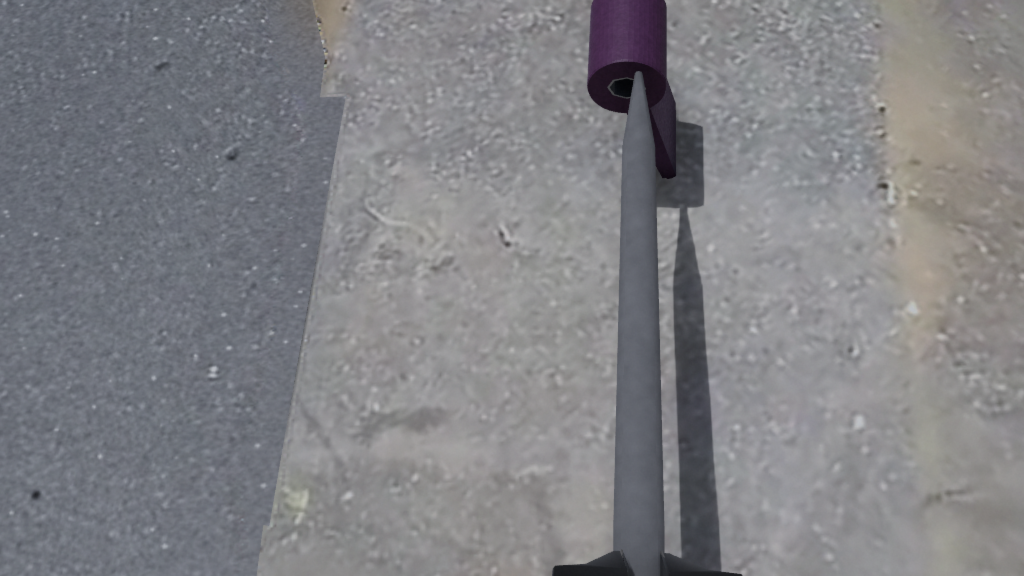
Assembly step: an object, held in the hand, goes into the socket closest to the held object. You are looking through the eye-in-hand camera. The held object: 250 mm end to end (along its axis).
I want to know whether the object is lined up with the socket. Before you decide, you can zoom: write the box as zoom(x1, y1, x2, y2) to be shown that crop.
zoom(530, 10, 700, 180)
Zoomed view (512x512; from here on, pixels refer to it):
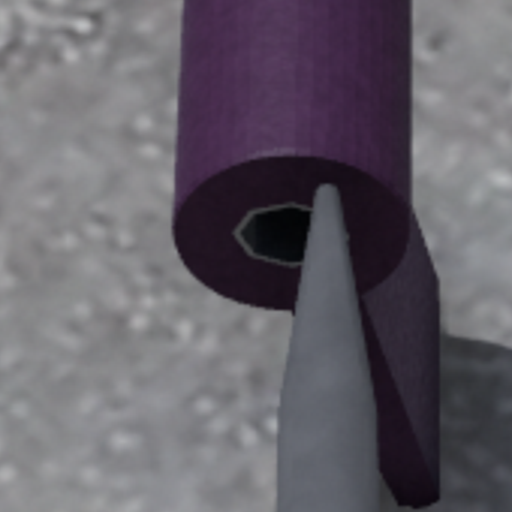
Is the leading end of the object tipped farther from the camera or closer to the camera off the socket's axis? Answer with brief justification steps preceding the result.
If it were straight, the object would be seen about 48° from end-on
It's seen about 44° from end-on
Its back end leans 48 - 44 = 4° closer to the camera, so its leading end points farther from the camera
Answer: farther
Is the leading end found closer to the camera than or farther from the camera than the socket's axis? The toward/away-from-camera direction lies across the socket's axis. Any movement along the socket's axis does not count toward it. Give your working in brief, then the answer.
Leading end at [327, 192], socket at [291, 235]
Gap along the axis ≈ 0.9 mm
Pushed straight in, it lands at [327, 184]
Its miss has a component of 50.7 px closer to the camera
Scale that way ≈ 7.76 px/mm
Offset = 50.7 / 7.76 = 6.5 mm
Answer: closer
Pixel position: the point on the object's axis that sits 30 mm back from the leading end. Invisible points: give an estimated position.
[326, 456]
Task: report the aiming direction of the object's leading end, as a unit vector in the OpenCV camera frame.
[0.06, -0.82, 0.58]
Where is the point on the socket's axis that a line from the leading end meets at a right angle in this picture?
[291, 242]
